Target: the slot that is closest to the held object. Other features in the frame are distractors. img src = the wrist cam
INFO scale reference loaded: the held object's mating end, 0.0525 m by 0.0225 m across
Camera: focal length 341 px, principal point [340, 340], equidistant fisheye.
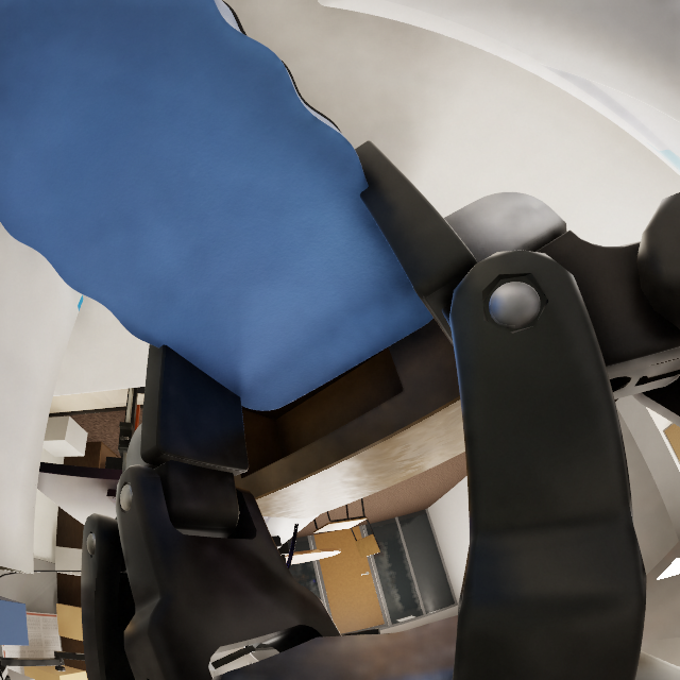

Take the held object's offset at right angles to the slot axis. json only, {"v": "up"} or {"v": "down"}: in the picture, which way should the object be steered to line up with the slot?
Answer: {"v": "down"}
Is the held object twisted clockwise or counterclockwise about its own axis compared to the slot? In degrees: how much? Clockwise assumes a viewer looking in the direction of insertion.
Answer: 0°
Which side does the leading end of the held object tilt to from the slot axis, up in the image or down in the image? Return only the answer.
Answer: Down
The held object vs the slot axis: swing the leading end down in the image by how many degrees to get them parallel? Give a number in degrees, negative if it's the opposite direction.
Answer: -9
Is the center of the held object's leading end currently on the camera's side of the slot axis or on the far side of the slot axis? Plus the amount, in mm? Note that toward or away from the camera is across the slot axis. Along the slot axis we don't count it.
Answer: Camera's side, 7.3 mm
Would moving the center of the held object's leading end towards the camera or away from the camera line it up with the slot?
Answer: Away
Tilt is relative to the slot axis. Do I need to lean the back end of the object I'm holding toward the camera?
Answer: Yes.
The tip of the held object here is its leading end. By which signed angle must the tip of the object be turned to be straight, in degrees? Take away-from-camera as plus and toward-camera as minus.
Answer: +4°
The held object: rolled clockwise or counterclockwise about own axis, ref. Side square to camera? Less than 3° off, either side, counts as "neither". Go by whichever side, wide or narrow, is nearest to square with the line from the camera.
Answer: Clockwise
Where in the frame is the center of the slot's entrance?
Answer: [300, 400]
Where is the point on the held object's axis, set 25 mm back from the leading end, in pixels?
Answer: [271, 266]
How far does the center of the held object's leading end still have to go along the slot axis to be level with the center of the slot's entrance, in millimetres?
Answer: 3.3 mm
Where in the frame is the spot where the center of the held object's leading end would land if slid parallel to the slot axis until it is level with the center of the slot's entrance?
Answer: [352, 341]
